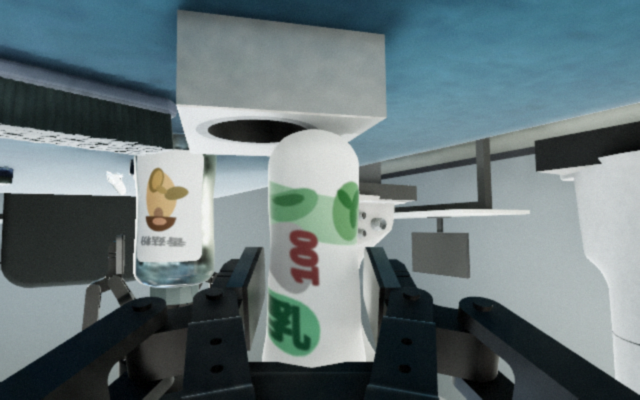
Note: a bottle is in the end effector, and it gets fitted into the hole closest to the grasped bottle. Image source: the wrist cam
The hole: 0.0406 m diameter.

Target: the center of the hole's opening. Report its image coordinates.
[258, 132]
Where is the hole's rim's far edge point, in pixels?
[262, 143]
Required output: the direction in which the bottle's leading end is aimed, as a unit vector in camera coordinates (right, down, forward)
[-0.01, -0.96, 0.29]
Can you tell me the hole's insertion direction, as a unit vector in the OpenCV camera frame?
[-0.01, -1.00, 0.07]
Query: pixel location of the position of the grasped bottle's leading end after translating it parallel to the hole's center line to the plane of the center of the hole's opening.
[313, 132]
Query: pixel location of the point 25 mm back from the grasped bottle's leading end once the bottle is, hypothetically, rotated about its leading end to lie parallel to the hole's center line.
[314, 199]
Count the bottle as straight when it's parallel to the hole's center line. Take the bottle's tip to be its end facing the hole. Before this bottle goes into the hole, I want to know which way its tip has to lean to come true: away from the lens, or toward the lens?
Toward the lens
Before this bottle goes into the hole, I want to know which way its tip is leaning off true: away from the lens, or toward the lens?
Away from the lens
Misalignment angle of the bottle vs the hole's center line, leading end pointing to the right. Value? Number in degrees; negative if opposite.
1
